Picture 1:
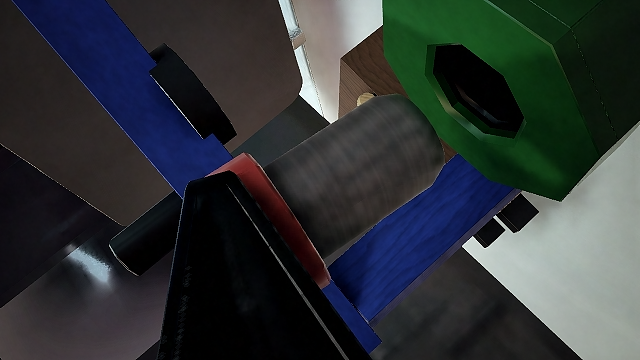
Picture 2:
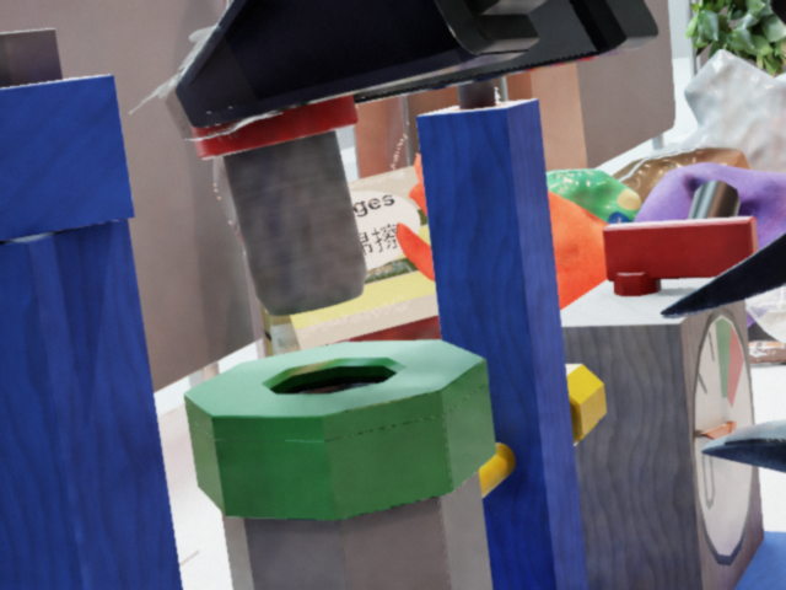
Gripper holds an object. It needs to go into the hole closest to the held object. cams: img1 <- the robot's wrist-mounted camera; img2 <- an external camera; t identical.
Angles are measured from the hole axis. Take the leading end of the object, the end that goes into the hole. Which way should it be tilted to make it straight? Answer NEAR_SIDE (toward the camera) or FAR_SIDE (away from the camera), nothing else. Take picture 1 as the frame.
FAR_SIDE
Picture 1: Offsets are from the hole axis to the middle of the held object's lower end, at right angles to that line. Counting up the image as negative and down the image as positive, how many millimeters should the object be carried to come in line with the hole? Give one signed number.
+2 mm
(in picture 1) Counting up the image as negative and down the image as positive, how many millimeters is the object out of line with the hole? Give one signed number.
-2 mm
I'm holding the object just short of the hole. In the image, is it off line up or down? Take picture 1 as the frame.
up
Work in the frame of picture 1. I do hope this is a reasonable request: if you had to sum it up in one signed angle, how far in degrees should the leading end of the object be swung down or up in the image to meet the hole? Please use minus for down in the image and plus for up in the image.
+7°
